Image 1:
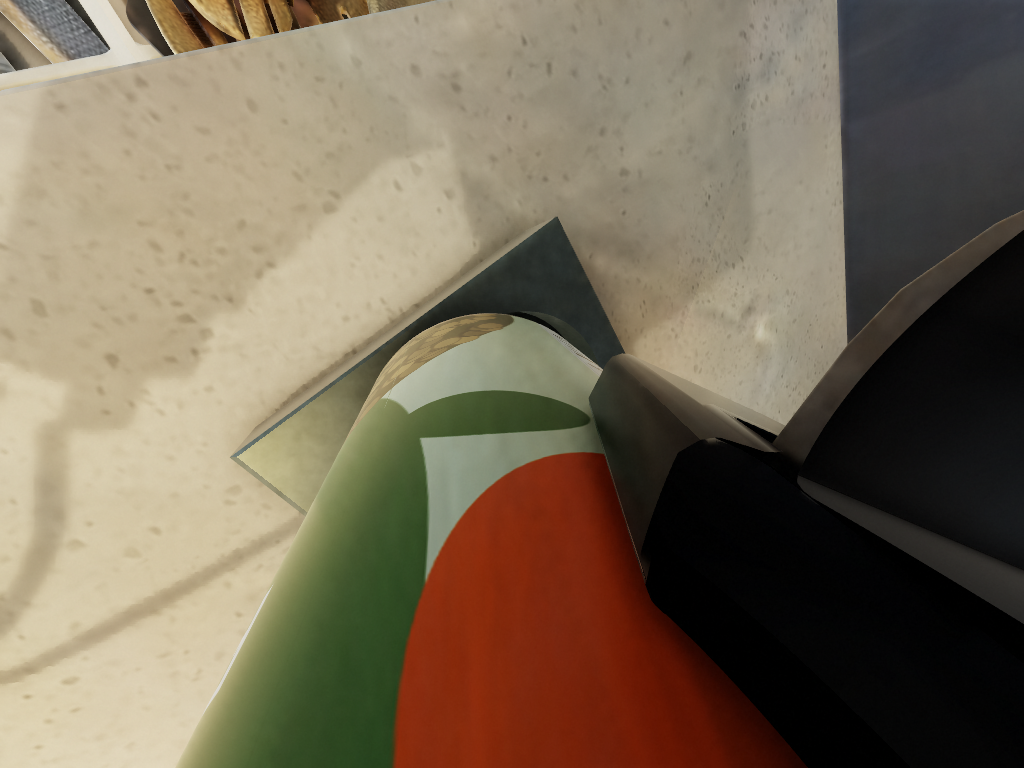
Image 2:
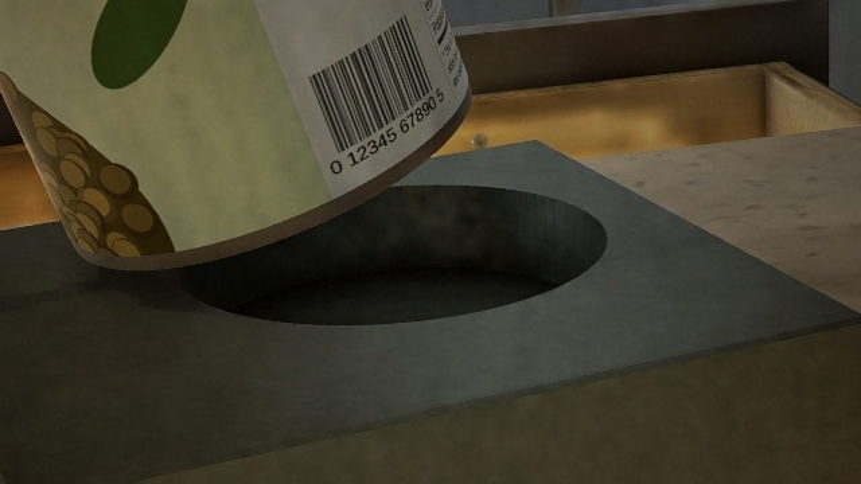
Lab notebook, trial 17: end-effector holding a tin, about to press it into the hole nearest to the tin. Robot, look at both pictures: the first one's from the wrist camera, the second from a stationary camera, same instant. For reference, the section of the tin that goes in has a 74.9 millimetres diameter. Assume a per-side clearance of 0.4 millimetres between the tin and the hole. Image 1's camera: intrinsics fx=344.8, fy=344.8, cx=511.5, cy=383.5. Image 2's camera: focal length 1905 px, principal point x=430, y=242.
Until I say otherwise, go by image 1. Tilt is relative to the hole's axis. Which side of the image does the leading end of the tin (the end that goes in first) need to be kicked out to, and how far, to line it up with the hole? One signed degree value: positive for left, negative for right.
13.4°
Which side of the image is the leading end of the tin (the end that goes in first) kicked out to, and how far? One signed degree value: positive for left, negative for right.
-13.4°
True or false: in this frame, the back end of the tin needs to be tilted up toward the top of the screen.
True
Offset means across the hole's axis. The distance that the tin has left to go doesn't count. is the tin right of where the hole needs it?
no
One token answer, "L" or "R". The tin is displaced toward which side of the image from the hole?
L
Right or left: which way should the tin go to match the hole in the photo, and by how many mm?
Right, 21 mm
